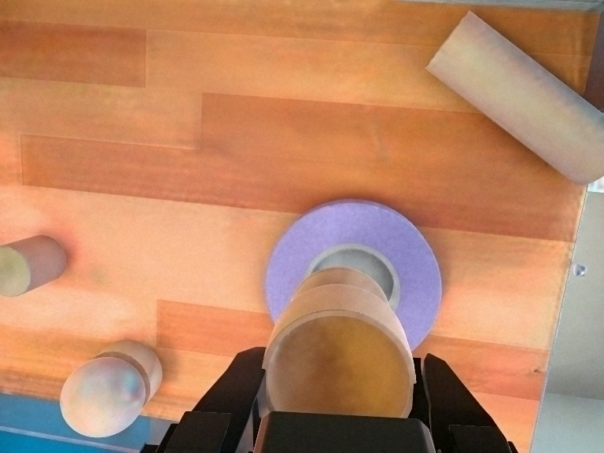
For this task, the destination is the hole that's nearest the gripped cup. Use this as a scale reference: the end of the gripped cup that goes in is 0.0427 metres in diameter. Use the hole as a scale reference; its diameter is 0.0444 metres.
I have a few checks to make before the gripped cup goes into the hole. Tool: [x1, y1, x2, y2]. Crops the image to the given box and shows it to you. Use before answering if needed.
[190, 130, 470, 410]
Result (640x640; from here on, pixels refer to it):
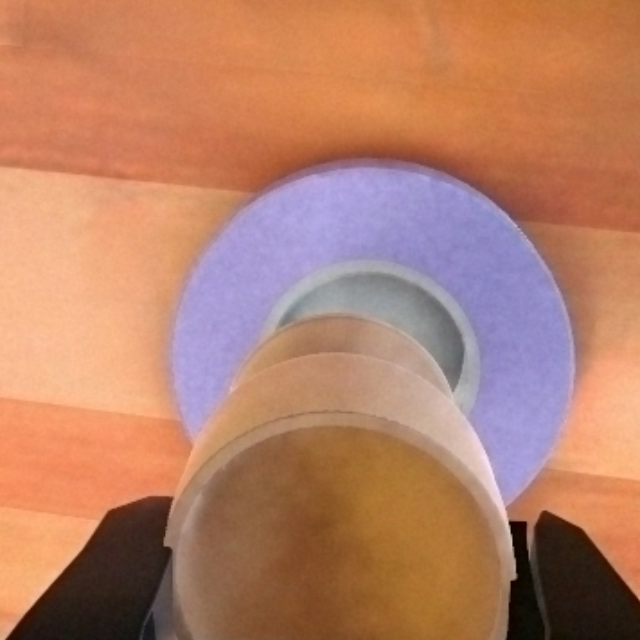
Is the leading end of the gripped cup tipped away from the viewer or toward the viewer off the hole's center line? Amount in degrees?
1° away
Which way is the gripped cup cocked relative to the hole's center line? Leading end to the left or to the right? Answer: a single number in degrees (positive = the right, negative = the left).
-1
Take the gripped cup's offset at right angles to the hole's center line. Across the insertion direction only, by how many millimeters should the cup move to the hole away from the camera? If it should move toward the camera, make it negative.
+2 mm
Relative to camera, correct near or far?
Far
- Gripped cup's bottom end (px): (339, 423)
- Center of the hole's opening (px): (366, 368)
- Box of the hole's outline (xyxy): [268, 271, 467, 461]
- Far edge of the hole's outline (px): (361, 460)
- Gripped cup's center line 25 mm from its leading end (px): (338, 481)
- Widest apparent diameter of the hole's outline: 201 px
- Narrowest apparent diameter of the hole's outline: 188 px
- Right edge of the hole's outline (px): (467, 375)
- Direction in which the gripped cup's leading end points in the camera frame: [0.10, -0.16, 0.98]
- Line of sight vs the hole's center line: 19°
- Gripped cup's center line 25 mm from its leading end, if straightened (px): (334, 484)
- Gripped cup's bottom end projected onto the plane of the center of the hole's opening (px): (345, 358)
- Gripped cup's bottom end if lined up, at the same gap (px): (365, 435)
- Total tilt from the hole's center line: 2°
